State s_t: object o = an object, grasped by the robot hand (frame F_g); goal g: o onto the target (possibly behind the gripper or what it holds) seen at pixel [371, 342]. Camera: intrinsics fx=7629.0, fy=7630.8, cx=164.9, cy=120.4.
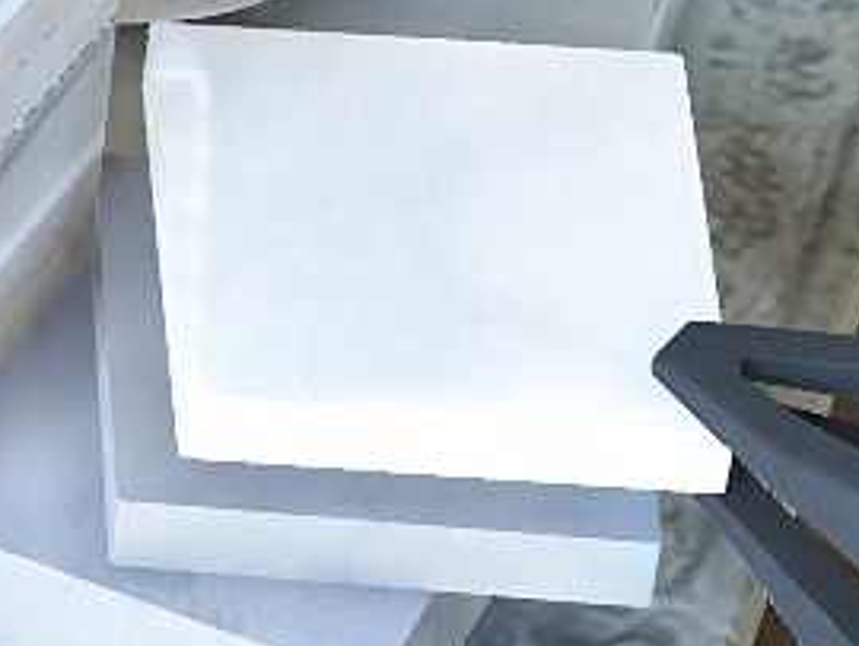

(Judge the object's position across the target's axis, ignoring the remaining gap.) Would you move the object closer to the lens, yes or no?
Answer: Yes
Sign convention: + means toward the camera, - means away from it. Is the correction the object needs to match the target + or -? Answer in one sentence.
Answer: The correction is +.
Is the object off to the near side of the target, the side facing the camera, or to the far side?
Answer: far
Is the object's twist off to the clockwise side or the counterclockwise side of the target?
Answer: counterclockwise
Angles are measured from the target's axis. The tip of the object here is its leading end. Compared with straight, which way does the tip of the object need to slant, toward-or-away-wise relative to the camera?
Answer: Toward the camera
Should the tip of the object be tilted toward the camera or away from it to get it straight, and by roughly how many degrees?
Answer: Toward the camera, 4°
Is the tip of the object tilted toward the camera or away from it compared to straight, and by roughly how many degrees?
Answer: Away from the camera, 4°
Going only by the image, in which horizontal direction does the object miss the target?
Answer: Rightward
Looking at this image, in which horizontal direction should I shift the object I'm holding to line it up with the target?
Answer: To the left.
